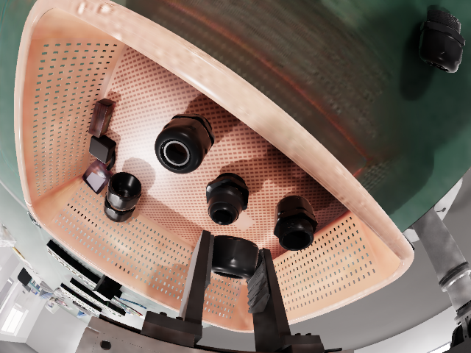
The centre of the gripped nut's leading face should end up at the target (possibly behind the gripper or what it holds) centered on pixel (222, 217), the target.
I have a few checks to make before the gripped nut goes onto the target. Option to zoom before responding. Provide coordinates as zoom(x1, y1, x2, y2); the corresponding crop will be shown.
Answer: zoom(200, 190, 300, 290)
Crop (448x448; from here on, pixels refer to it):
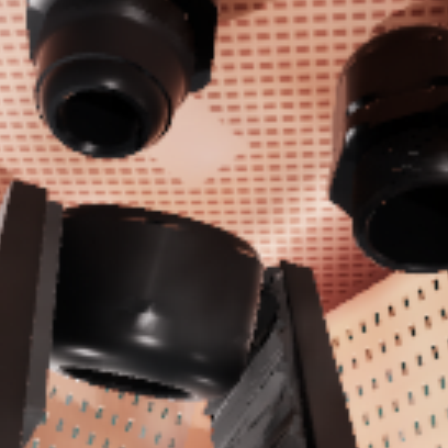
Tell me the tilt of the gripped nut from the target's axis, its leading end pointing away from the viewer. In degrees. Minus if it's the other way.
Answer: -22
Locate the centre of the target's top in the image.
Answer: x=98, y=123
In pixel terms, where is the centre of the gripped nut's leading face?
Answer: x=156, y=242
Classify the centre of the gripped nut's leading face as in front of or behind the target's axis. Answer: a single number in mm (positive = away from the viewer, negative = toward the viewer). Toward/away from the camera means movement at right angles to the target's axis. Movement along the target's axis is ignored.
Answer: 6.2
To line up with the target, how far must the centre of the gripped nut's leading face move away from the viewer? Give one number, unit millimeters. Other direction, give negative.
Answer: -6.2
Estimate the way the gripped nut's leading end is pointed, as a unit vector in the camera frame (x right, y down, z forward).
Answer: [0.20, -0.81, 0.56]
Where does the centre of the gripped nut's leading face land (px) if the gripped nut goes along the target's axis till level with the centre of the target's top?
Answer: x=170, y=160
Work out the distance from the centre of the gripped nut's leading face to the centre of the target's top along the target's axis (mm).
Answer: 20.3
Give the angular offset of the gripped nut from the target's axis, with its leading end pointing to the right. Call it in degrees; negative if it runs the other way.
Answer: 1
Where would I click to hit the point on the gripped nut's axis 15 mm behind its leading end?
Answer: x=139, y=321
